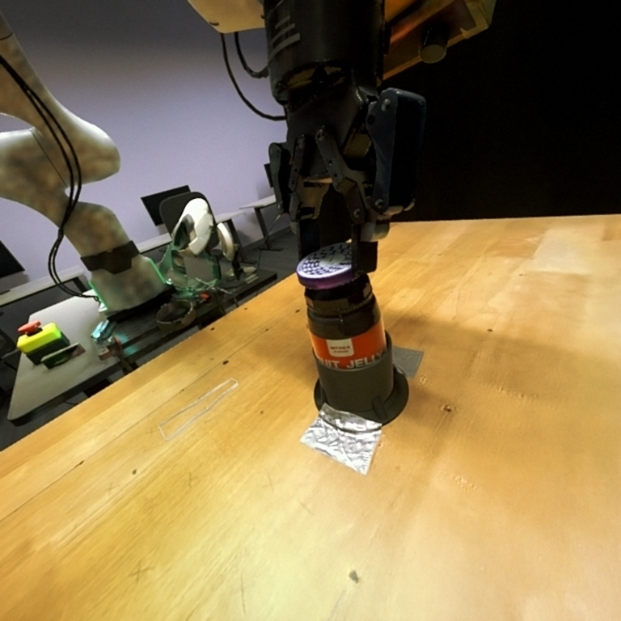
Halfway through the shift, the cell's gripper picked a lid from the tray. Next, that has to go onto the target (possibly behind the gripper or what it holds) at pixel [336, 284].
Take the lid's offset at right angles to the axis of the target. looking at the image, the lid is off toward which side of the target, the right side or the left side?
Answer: the right side
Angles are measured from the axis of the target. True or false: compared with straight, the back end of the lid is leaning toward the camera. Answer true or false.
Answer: true
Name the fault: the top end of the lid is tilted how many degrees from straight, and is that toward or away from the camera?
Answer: 3.4 degrees toward the camera
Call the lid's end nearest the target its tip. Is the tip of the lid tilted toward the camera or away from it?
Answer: away
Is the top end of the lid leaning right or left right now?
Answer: Left
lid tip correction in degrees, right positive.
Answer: -3.9
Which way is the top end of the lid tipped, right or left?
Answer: It's tipped left.
